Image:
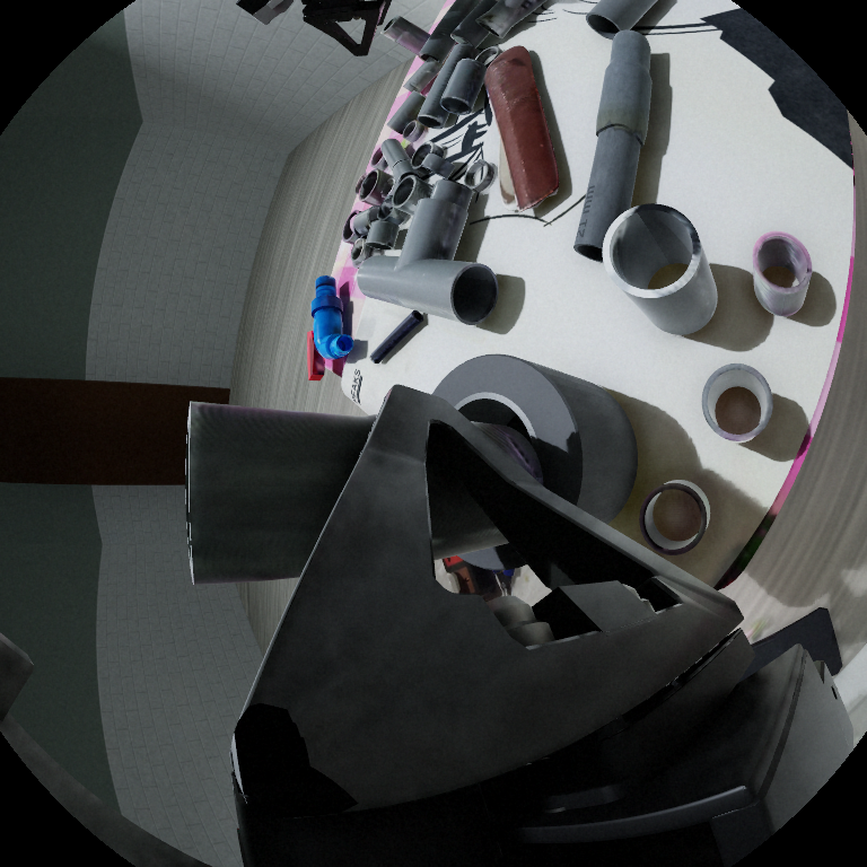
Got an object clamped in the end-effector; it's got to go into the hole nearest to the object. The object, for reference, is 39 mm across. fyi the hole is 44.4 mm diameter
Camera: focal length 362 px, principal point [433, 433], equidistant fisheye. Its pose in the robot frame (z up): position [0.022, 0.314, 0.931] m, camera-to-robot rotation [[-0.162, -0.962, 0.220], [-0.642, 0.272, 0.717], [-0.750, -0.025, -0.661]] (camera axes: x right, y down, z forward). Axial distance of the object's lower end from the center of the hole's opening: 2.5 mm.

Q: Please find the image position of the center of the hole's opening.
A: [481, 463]
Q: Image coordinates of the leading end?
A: [494, 484]
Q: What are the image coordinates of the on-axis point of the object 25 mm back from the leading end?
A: [436, 488]
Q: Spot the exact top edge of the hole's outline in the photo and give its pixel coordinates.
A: [475, 399]
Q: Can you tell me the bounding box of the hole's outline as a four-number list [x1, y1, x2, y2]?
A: [438, 398, 534, 527]
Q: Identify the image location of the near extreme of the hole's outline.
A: [536, 456]
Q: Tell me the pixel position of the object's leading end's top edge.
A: [490, 425]
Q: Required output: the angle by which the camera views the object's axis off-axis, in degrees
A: 40
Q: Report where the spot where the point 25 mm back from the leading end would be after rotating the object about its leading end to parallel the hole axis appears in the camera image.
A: [437, 491]
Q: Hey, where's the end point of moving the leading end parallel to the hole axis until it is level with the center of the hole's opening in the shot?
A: [499, 484]
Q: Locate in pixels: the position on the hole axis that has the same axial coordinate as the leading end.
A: [476, 463]
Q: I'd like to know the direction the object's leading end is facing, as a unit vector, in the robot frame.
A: [-0.04, -0.01, -1.00]
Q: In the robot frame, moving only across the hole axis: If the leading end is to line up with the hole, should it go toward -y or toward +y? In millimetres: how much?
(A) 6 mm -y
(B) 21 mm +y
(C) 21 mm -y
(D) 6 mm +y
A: D
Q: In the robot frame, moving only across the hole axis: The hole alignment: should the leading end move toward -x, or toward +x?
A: +x
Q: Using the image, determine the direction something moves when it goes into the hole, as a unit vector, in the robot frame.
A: [0.00, 0.00, -1.00]
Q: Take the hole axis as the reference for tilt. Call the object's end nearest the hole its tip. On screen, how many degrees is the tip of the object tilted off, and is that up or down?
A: 2°, down
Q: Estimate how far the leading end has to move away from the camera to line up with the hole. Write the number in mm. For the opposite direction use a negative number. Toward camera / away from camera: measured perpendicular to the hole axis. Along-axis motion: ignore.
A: 7
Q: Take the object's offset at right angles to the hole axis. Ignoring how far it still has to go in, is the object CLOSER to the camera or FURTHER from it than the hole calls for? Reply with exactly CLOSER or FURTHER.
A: CLOSER
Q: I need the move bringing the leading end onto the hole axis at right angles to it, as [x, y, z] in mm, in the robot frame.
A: [8.5, 6.0, 0.0]
